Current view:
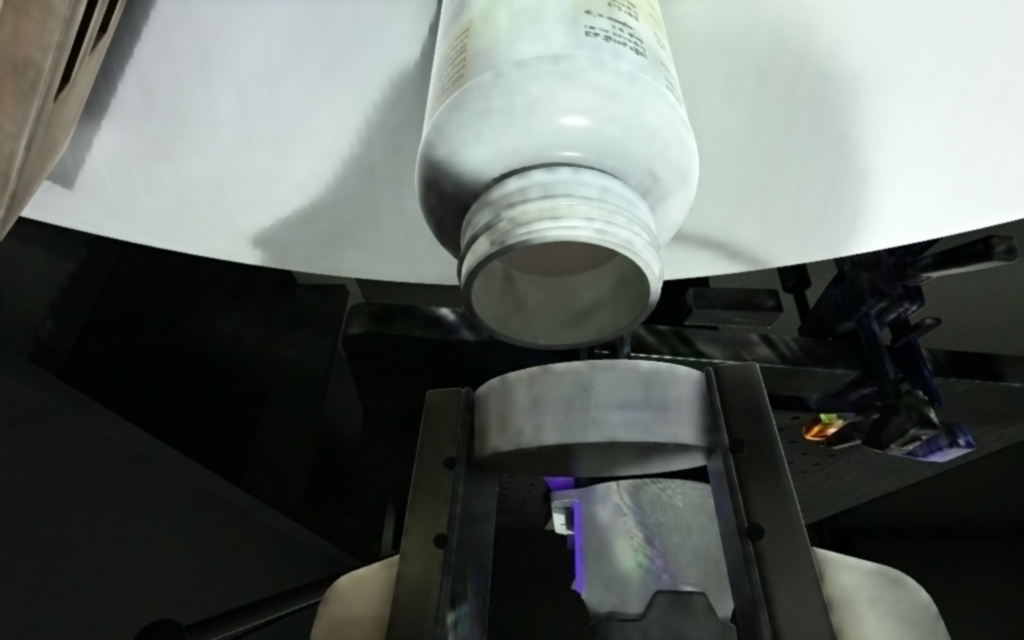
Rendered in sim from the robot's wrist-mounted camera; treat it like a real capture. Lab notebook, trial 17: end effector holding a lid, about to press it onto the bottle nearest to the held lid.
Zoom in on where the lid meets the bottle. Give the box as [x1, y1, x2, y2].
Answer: [310, 80, 780, 550]
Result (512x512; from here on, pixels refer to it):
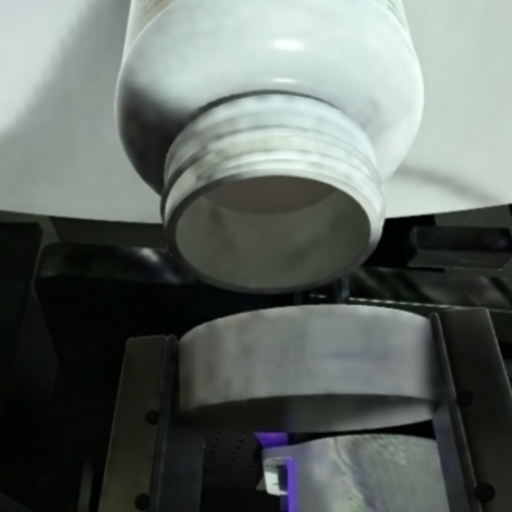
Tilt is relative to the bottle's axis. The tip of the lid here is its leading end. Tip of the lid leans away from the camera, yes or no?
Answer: No
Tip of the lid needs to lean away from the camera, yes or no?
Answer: Yes
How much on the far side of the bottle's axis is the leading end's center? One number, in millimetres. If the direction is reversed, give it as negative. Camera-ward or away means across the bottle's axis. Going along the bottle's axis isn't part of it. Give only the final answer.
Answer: +6
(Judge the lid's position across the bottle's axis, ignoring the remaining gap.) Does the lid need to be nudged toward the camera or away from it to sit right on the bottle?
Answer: Toward it
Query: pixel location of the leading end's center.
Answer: (306, 344)
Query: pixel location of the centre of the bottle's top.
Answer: (271, 240)
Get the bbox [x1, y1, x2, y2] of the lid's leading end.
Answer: [178, 304, 441, 371]
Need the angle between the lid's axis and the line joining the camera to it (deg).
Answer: 76
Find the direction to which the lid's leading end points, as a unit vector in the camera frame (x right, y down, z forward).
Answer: [-0.01, -0.92, 0.38]
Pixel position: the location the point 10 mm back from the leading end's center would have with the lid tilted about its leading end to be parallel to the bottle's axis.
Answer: (310, 406)
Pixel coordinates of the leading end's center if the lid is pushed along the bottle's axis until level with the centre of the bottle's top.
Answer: (299, 260)
